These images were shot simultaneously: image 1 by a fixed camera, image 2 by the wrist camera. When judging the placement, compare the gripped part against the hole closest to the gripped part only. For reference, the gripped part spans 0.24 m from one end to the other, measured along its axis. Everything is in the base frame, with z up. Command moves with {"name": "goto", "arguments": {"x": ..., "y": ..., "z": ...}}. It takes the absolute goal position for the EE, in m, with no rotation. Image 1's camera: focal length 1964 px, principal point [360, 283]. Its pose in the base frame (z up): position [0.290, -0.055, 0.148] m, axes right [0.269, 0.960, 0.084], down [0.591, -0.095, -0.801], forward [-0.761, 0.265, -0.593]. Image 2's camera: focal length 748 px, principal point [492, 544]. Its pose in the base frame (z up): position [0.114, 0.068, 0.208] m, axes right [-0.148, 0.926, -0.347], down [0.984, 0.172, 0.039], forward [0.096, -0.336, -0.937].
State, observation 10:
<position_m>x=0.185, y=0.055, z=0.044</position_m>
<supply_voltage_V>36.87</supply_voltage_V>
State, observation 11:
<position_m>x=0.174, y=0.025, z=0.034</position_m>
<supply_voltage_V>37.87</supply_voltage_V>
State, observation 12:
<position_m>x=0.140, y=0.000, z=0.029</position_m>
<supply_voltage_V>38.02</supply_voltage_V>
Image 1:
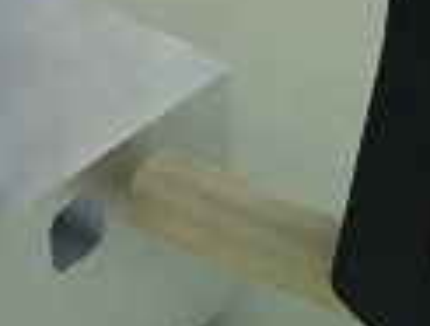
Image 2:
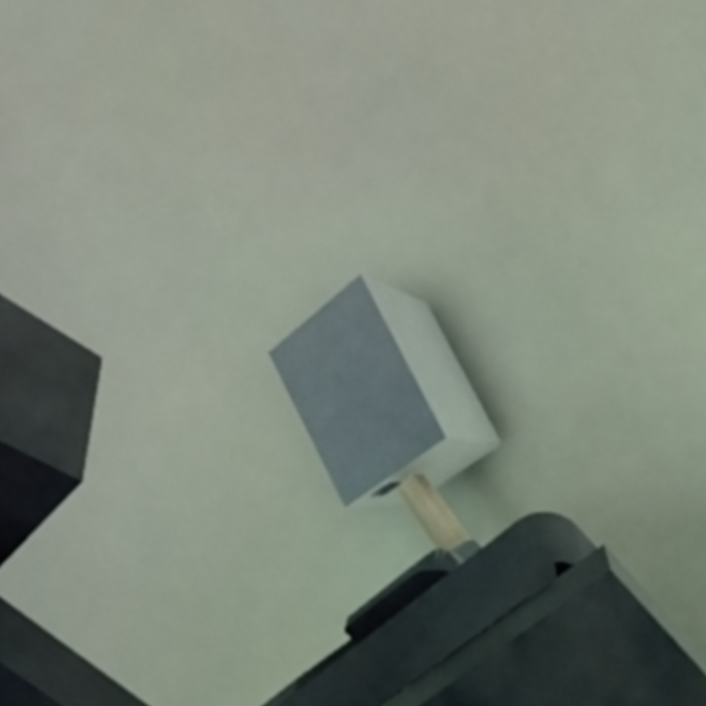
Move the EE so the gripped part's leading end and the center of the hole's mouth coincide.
{"name": "goto", "arguments": {"x": 0.143, "y": -0.008, "z": 0.026}}
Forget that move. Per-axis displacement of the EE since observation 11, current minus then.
x=-0.034, y=-0.025, z=-0.005
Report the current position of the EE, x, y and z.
x=0.140, y=0.000, z=0.029
